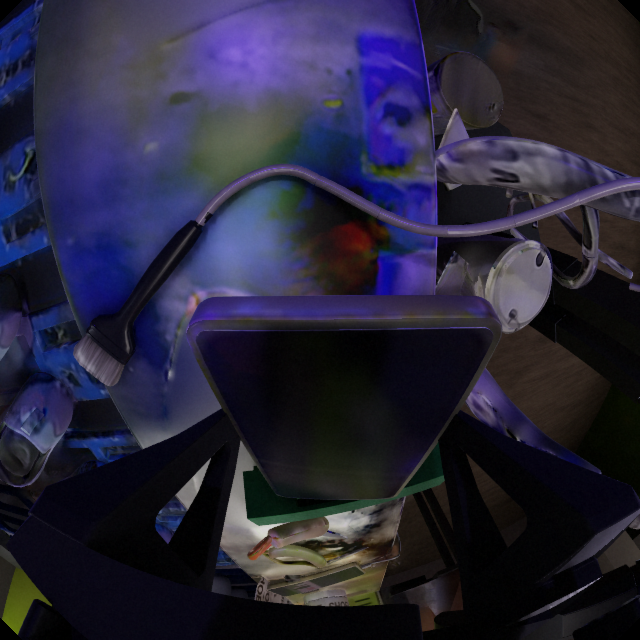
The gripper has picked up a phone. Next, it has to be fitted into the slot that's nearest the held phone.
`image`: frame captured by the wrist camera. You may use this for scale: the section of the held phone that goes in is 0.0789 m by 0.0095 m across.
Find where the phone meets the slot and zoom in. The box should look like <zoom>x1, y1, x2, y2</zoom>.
<zoom>200, 270, 570, 640</zoom>
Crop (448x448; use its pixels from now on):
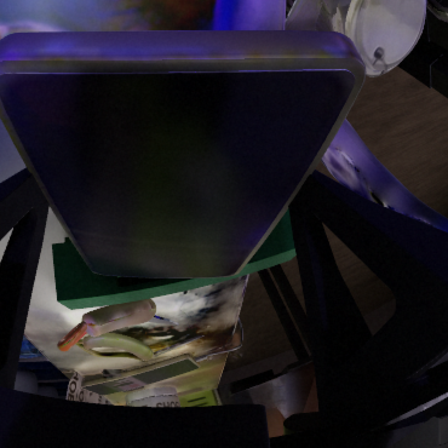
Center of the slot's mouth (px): [186, 265]
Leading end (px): [165, 270]
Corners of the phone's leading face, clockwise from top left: [102, 260], [228, 262], [228, 277], [100, 275]
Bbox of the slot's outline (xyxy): [114, 239, 256, 287]
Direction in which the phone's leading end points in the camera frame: [0.03, 0.73, 0.68]
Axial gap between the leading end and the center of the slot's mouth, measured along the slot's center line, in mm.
Can't tell exactly when looking along the axis: about 0 to 17 mm. A side view would help.
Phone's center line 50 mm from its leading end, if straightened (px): [165, 244]
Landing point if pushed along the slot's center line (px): [165, 270]
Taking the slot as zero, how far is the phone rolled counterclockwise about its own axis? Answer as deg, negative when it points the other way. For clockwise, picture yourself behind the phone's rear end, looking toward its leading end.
-14
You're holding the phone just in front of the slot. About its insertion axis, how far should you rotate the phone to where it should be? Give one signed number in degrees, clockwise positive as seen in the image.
-14°
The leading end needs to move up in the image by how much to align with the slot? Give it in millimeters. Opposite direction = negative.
2.8
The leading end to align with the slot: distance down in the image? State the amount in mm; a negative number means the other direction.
-2.8
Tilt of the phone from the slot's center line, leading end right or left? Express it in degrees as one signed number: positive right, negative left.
-1
